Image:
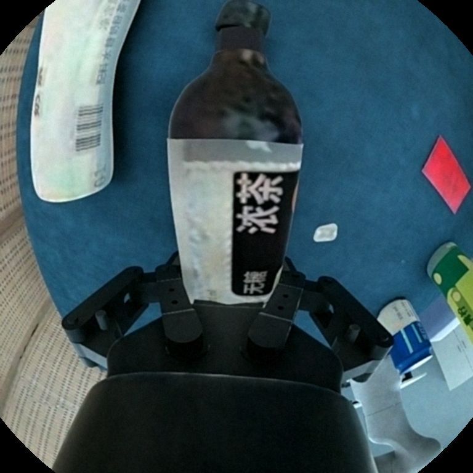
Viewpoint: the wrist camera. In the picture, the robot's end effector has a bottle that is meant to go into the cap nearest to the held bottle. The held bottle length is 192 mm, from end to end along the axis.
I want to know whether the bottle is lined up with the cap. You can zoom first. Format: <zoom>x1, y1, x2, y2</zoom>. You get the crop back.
<zoom>120, 0, 370, 250</zoom>
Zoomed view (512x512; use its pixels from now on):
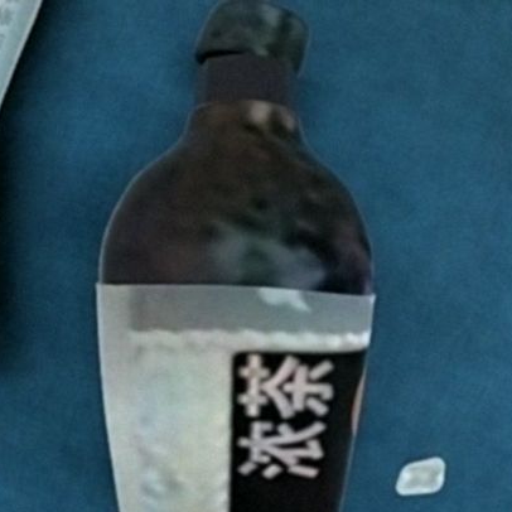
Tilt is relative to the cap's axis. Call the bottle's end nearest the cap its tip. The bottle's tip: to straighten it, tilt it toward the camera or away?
Toward, by 4.0°.
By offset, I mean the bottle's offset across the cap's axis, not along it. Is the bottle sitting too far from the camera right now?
No
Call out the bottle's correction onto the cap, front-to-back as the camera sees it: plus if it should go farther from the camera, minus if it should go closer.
+13.7 mm
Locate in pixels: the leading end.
(247, 71)
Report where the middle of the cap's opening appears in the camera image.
(244, 68)
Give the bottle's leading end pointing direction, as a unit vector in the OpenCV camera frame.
[0.04, -0.84, -0.53]
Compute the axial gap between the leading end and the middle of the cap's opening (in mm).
5.9 mm
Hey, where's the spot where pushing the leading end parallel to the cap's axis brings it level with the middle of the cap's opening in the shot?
(254, 52)
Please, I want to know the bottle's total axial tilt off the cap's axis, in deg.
13.8°
